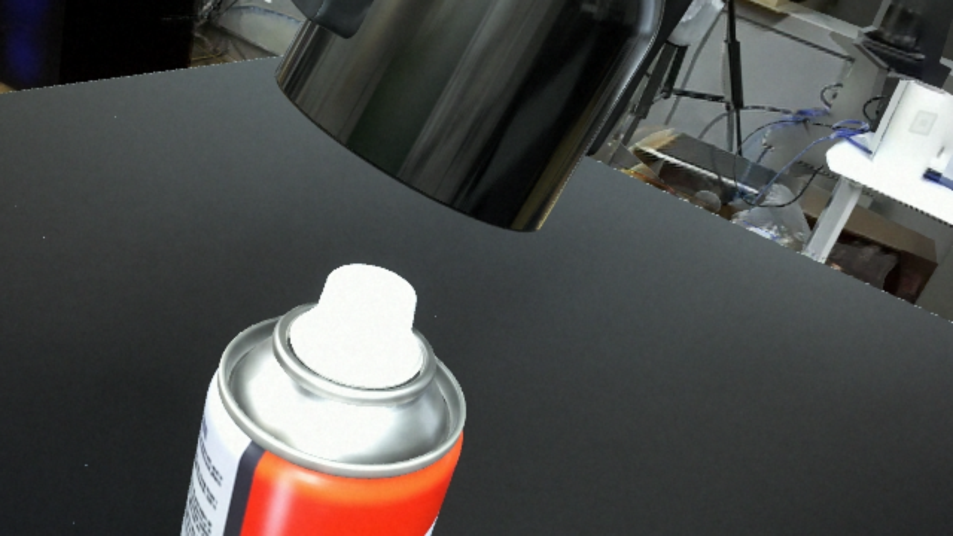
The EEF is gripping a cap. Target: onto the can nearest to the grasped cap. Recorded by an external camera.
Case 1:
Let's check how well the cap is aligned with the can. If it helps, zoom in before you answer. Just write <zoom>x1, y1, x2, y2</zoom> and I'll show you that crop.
<zoom>120, 0, 640, 520</zoom>
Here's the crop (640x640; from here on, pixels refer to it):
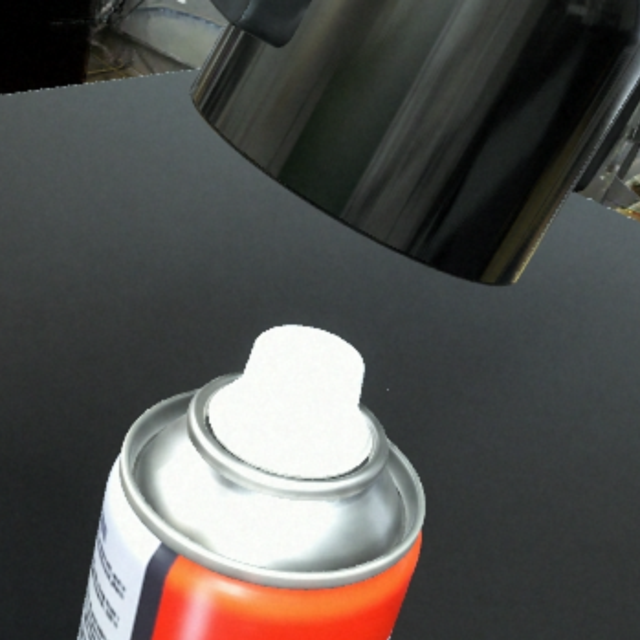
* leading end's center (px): (359, 181)
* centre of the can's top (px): (311, 351)
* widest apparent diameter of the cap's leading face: 378 px
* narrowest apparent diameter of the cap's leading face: 80 px
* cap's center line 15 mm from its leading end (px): (412, 90)
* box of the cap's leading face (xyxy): [189, 83, 517, 287]
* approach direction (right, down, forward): [-0.28, 0.85, 0.44]
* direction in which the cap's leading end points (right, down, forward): [-0.51, 0.81, 0.28]
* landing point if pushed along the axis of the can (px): (312, 352)
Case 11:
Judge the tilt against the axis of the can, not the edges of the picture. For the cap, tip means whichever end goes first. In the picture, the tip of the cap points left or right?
left
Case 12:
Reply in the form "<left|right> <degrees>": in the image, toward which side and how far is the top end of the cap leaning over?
right 14
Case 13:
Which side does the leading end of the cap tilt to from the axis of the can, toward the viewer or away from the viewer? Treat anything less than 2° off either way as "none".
toward
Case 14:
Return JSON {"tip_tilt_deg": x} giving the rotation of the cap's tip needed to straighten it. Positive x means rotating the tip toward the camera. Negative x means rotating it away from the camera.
{"tip_tilt_deg": -8}
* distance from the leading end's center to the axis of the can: 0.2 mm
